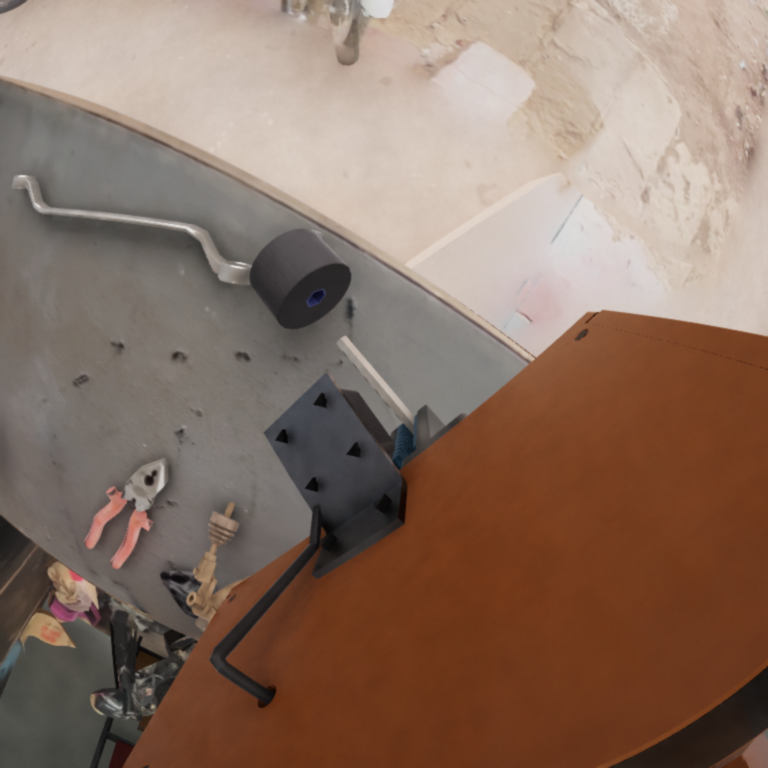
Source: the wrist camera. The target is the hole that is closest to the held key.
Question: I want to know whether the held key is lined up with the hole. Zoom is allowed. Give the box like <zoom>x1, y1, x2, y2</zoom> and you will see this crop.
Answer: <zoom>260, 290, 390, 420</zoom>
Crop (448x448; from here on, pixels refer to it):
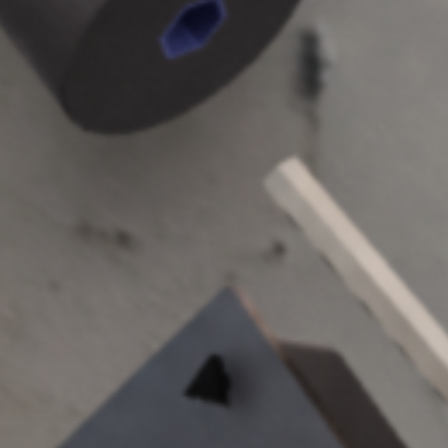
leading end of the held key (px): (278, 171)
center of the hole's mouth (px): (193, 27)
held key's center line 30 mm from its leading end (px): (408, 323)
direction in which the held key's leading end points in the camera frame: [-0.65, -0.76, 0.06]
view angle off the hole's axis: 61°
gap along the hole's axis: 30.4 mm
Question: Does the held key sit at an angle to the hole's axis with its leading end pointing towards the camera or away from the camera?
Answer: towards
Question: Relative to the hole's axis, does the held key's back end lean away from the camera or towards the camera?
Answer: away
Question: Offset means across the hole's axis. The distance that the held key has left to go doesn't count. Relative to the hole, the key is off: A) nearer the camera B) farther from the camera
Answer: A
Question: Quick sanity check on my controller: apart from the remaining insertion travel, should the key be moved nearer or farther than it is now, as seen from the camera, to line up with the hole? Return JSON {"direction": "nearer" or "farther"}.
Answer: {"direction": "farther"}
